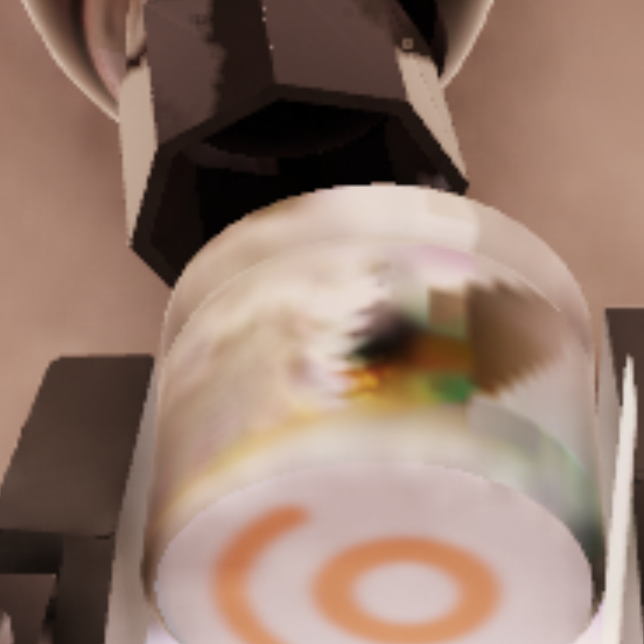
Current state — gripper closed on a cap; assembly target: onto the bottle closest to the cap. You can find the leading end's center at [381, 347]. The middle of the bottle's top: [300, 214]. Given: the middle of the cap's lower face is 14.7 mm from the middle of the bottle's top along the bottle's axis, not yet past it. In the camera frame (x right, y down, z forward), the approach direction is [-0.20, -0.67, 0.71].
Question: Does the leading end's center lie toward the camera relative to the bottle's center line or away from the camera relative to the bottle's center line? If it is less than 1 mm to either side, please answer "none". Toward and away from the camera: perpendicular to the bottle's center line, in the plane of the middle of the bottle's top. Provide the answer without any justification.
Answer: none

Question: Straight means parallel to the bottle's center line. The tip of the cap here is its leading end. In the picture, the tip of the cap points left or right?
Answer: right

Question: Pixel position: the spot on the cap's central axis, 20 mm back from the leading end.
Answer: [376, 580]

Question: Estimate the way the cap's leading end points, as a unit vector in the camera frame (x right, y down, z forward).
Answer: [-0.03, -0.69, 0.73]

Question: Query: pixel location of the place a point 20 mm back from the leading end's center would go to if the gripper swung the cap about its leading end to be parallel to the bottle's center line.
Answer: [429, 574]

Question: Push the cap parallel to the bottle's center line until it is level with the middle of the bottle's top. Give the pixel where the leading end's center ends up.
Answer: [351, 209]

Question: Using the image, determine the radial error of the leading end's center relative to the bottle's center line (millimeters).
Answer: 4.0 mm
